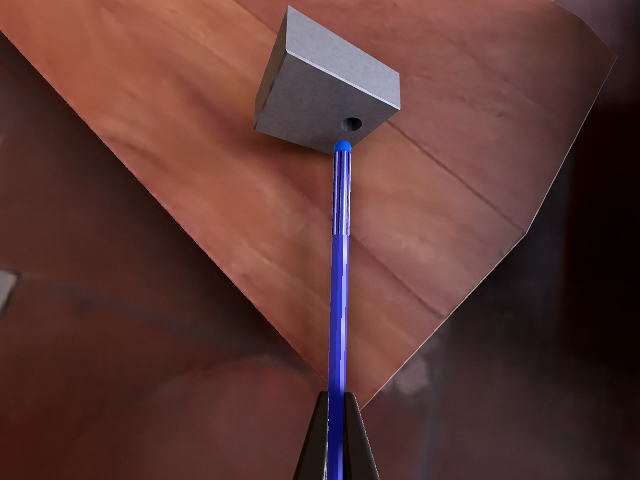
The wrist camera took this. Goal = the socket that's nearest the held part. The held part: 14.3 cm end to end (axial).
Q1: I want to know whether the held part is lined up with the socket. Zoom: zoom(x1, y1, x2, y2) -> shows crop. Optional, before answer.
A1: zoom(270, 90, 400, 220)
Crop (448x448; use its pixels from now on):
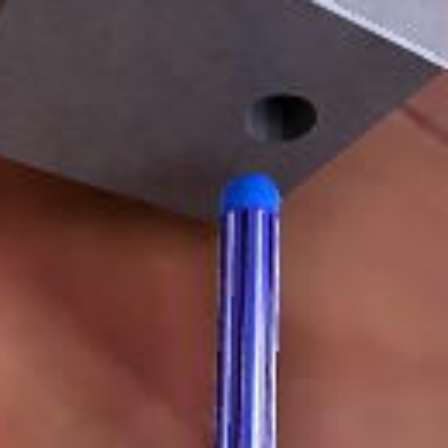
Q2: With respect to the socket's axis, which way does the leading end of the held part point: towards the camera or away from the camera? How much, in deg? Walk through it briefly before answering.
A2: Leading end at x=250, y=184
20 mm back along its center line: x=246, y=353
If it were straight, that would be at x=249, y=348
The difference has a component of 5.2 px away from the camera
At about 3.22 px/mm, that's 5.2 / 3.22 = 1.6 mm
Its back end leans asin(1.6 / 20) = 5° that way, so its leading end points towards the camera
Answer: towards, 5 deg
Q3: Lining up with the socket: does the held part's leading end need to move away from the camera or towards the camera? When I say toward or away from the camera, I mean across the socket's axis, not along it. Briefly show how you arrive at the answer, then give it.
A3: Leading end at x=250, y=184, socket at x=279, y=119
Gap along the axis ≈ 4.6 mm
Pushed straight in, it lands at x=250, y=148
Its miss has a component of 26.9 px away from the camera
Scale that way ≈ 5.59 px/mm
Offset = 26.9 / 5.59 = 4.8 mm
Answer: towards
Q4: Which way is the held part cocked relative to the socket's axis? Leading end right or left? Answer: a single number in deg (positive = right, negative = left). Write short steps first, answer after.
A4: Leading end at x=250, y=184
20 mm back along its center line: x=246, y=353
If it were straight, that would be at x=249, y=348
The difference has a component of 3.3 px left
At about 8.87 px/mm, that's 3.3 / 8.87 = 0.4 mm
Its back end leans asin(0.4 / 20) = 1° that way, so its leading end points right
Answer: 1
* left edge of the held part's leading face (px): x=221, y=185
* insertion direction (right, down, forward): [0.02, -0.99, 0.15]
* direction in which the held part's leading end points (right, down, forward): [0.03, -1.00, 0.07]
